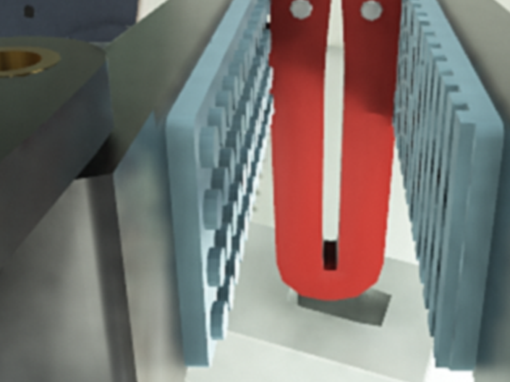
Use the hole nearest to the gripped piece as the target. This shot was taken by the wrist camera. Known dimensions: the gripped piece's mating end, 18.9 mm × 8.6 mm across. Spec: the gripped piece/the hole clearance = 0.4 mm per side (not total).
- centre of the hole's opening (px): x=338, y=297
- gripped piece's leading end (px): x=329, y=284
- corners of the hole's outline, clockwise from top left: x=299, y=268, x=392, y=293, x=380, y=328, x=283, y=301
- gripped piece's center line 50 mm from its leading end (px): x=335, y=51
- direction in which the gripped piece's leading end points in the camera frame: [-0.03, 0.76, 0.65]
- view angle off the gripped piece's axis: 42 degrees
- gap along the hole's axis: 8 mm
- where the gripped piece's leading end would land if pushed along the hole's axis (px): x=327, y=311
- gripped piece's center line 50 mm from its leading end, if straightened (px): x=346, y=52
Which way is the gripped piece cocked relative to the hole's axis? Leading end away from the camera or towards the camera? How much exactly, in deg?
0 degrees
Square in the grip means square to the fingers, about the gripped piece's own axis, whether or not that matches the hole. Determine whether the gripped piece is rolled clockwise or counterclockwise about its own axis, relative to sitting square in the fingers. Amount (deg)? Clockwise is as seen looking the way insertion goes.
0 degrees
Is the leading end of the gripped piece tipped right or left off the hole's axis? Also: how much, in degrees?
right, 2 degrees
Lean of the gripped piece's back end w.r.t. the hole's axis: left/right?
left
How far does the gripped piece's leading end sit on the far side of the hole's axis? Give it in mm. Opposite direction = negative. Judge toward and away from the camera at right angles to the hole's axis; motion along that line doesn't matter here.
-4
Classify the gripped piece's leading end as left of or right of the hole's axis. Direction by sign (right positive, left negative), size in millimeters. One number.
-2
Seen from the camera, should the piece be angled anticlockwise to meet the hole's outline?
No
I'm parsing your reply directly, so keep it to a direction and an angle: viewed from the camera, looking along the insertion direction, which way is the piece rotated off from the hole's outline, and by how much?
counterclockwise 17°
